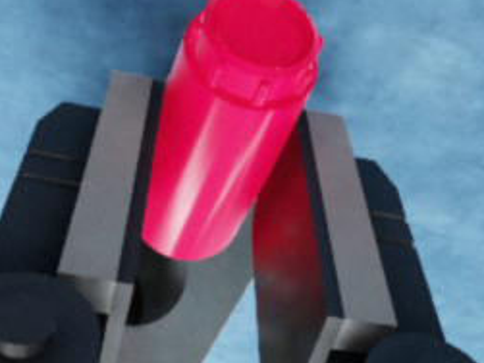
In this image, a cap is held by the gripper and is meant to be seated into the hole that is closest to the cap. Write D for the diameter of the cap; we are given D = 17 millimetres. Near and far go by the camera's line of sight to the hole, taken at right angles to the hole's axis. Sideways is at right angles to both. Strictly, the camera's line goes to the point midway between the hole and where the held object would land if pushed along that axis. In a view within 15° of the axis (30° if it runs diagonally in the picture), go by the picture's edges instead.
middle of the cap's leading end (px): (185, 210)
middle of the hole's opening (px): (129, 261)
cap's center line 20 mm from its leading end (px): (214, 140)
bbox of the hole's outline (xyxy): [68, 202, 186, 325]
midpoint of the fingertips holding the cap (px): (210, 182)
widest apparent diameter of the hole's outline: 128 px
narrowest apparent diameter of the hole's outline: 114 px
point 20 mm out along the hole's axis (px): (180, 215)
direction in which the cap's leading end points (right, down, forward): [-0.26, 0.60, 0.76]
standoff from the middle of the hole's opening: 19 mm
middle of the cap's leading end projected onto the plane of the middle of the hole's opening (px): (136, 254)
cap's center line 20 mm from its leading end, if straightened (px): (249, 152)
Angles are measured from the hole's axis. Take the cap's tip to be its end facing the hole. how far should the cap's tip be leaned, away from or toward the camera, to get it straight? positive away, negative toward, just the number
-8°
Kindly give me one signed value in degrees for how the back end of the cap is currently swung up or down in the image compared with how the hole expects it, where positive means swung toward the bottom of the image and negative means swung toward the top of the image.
-12°
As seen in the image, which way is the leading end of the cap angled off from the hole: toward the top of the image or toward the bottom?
bottom
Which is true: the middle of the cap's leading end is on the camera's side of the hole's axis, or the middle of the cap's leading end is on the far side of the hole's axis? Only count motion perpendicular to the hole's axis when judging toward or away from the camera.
far side
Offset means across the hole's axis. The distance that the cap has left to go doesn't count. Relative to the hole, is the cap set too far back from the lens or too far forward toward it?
Too far back from the lens, 2 mm.
